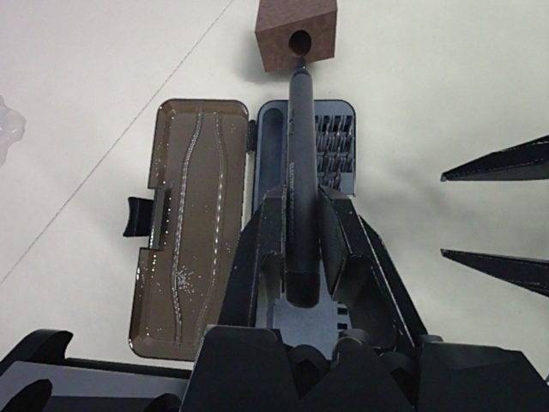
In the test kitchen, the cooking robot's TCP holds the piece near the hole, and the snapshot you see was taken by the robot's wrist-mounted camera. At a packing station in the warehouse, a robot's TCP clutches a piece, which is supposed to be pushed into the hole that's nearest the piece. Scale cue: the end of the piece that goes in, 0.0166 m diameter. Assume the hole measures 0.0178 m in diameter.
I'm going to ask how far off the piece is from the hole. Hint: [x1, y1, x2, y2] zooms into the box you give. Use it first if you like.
[230, 0, 370, 140]
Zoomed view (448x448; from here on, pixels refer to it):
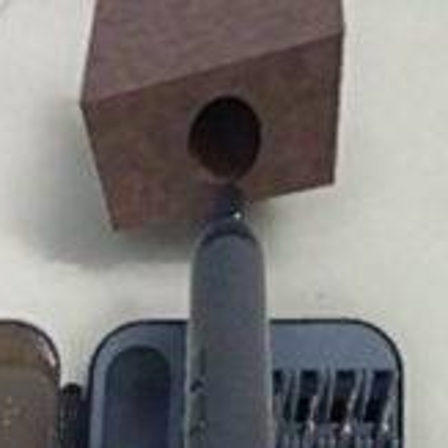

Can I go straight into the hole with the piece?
Not yet. Move the piece 0.9 mm left and 1.7 mm towards the camera. Then guide it straight in.
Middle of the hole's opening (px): (224, 143)
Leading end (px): (226, 200)
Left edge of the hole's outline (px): (186, 147)
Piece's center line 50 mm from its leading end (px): (228, 365)
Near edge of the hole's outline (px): (225, 95)
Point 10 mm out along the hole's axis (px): (223, 170)
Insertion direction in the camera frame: [0.06, -0.94, 0.34]
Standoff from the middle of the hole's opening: 17.8 mm
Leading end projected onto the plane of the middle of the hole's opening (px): (227, 151)
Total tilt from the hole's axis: 1 deg
